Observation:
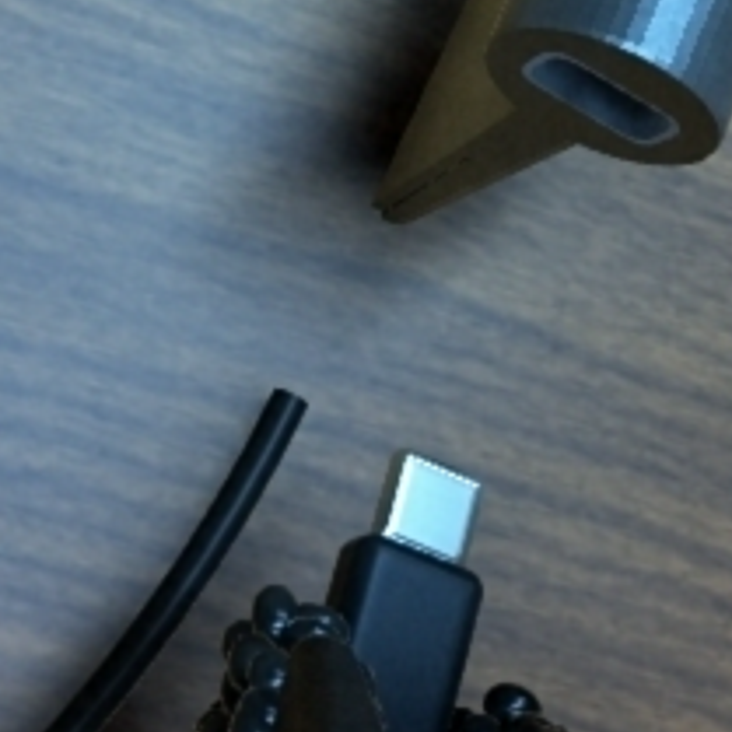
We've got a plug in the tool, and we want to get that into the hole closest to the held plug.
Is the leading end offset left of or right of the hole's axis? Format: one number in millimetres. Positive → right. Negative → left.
0
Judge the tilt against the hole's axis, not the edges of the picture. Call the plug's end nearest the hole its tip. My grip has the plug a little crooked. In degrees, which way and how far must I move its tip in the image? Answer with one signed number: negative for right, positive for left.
-8°
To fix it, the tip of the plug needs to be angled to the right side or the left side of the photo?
It needs to be angled to the right side.
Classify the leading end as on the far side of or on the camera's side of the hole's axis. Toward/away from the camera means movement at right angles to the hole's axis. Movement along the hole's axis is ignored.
far side
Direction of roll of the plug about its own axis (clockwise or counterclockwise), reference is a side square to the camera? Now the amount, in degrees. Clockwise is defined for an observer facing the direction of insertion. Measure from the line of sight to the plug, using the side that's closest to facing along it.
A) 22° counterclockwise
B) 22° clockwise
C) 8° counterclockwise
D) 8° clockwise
B
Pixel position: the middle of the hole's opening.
(600, 99)
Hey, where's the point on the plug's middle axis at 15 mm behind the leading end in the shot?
(391, 647)
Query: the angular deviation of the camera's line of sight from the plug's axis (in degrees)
73°
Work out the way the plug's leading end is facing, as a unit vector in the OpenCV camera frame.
[0.28, -0.86, 0.42]
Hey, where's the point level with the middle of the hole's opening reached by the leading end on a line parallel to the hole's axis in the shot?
(594, 106)
